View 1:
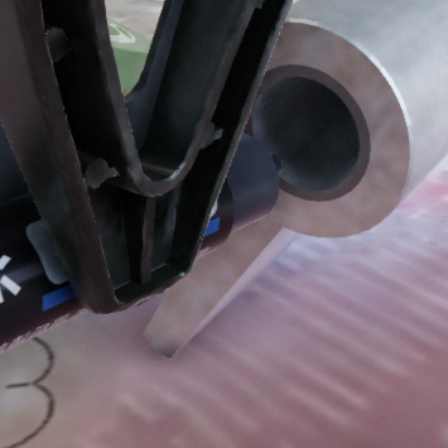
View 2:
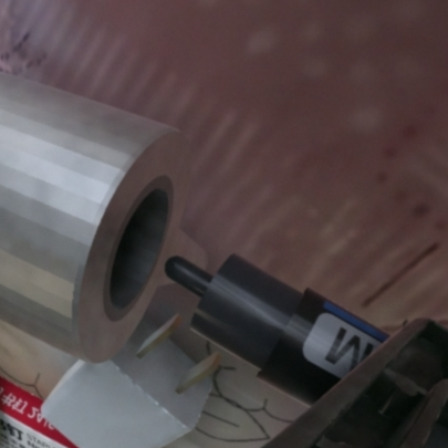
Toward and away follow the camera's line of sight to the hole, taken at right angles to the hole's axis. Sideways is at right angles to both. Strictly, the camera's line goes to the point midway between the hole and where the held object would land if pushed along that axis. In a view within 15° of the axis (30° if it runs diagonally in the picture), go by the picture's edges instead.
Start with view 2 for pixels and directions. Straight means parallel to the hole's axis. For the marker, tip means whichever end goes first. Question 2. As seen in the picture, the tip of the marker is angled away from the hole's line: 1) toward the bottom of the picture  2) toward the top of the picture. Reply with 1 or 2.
2
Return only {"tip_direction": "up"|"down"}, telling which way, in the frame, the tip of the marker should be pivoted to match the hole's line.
{"tip_direction": "down"}
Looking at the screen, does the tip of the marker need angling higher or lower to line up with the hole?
Lower
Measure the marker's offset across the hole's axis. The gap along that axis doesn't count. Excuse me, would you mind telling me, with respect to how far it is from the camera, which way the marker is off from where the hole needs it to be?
Too far from the camera
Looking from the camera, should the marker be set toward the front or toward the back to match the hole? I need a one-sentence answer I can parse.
It should be set toward the front.
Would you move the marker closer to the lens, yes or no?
Yes
